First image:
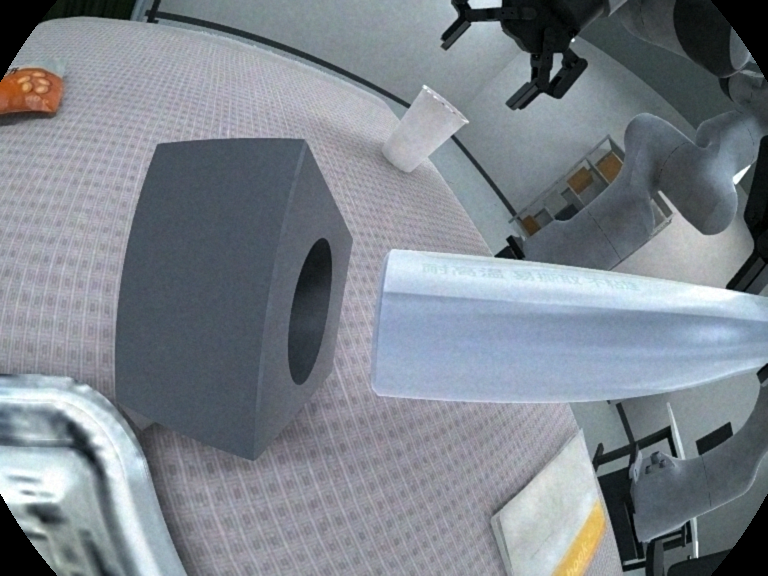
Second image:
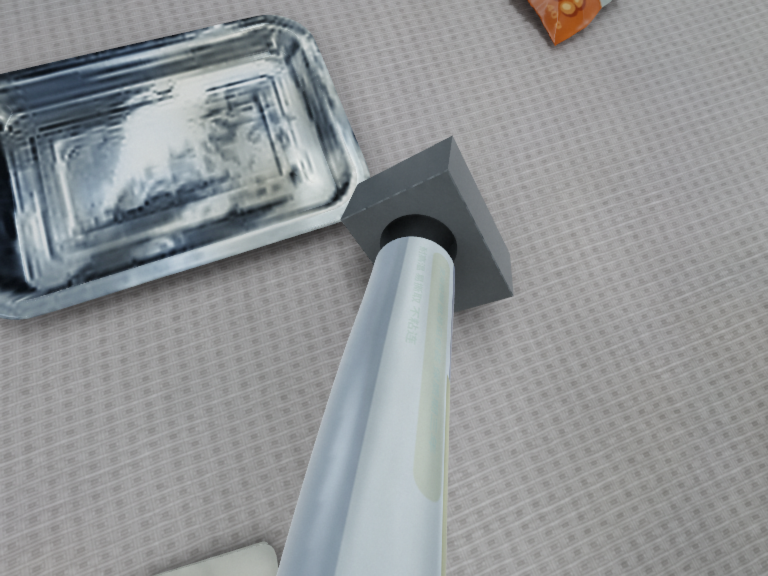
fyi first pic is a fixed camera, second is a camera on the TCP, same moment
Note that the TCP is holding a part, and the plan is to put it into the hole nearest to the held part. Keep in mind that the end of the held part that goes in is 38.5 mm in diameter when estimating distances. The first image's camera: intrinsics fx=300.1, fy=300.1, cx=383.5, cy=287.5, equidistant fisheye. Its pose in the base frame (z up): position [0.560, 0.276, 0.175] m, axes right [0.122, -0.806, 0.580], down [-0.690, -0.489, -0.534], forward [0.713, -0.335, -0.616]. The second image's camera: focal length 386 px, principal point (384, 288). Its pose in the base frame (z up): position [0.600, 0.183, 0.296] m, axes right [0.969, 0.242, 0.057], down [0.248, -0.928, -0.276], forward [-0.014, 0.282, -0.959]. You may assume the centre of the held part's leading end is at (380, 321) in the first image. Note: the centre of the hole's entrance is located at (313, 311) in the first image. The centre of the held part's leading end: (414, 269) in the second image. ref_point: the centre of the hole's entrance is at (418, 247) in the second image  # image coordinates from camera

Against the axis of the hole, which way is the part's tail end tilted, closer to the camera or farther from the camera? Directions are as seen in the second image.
closer
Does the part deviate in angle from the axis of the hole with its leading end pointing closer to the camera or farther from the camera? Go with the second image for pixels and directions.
farther
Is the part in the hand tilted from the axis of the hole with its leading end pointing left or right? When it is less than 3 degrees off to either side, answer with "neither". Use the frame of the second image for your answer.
neither
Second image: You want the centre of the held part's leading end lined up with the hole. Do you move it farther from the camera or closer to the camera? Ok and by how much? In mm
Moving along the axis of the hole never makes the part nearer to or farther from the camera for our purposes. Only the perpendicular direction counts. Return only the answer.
0 mm
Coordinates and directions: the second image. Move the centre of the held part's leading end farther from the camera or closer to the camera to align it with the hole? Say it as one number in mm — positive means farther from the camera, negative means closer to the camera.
0
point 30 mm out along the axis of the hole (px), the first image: (425, 329)
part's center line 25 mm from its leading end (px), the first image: (474, 328)
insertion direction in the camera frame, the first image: [-0.99, -0.16, 0.02]
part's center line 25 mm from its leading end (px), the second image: (409, 302)
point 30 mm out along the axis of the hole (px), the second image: (410, 286)
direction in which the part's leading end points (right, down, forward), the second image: [0.15, -0.59, 0.79]
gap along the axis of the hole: 18 mm
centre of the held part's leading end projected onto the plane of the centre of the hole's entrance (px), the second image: (418, 247)
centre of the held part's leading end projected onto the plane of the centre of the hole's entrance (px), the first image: (314, 310)
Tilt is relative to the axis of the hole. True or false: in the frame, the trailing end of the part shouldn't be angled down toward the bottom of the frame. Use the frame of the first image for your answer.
False
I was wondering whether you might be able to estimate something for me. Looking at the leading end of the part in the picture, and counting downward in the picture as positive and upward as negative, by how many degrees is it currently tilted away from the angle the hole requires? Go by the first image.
+4°
